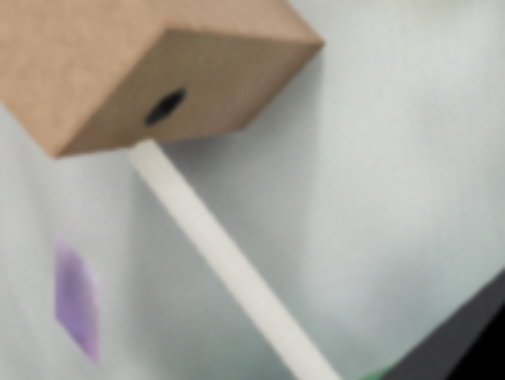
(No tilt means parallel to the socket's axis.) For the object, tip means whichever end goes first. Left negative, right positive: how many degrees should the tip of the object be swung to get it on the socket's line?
-3°
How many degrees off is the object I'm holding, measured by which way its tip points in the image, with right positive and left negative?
3°
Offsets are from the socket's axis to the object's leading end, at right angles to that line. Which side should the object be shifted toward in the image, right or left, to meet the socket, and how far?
Right, 5.8 mm
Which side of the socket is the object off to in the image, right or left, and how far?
Left, 5.8 mm
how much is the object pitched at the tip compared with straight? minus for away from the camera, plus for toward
-9°
